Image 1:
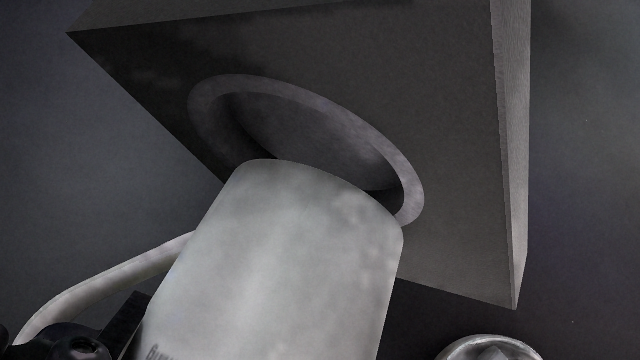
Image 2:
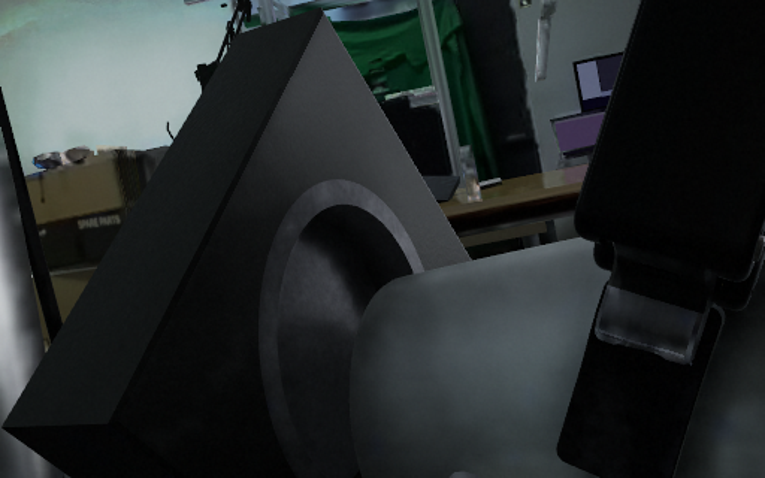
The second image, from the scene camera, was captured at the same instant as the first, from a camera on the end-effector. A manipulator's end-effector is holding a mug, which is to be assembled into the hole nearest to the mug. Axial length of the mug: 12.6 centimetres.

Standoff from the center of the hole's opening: 3.4 mm
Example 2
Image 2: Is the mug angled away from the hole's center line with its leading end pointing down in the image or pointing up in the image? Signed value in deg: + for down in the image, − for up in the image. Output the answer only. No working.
1
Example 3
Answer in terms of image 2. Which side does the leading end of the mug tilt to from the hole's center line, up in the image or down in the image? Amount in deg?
1° down
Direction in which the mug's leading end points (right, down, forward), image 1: [0.36, -0.84, 0.41]
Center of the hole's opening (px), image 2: [365, 346]
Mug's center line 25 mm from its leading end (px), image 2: [501, 402]
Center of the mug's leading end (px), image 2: [415, 408]
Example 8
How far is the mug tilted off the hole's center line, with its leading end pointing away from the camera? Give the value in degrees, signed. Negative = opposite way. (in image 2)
-1
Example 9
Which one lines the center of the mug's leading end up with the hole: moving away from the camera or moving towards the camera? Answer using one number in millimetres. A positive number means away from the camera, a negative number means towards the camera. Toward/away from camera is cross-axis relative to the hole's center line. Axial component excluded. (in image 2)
-18.5
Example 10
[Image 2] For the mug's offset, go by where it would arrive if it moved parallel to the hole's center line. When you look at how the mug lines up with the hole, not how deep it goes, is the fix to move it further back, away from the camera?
No
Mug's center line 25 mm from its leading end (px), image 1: [293, 268]
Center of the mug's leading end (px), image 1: [318, 209]
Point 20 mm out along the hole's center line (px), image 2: [434, 340]
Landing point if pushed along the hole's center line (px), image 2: [404, 408]
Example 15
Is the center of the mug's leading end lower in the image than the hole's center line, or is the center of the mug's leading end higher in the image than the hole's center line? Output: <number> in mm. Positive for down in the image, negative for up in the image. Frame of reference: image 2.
16.9
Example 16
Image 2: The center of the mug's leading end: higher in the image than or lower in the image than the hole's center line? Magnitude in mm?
16.9 mm lower
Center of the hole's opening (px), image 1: [302, 167]
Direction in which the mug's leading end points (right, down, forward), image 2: [-0.87, 0.15, 0.47]
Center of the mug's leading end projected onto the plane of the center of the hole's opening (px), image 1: [321, 202]
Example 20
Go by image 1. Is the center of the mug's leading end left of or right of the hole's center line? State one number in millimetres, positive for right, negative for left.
11.9
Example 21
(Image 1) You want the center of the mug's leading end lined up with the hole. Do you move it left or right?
Left
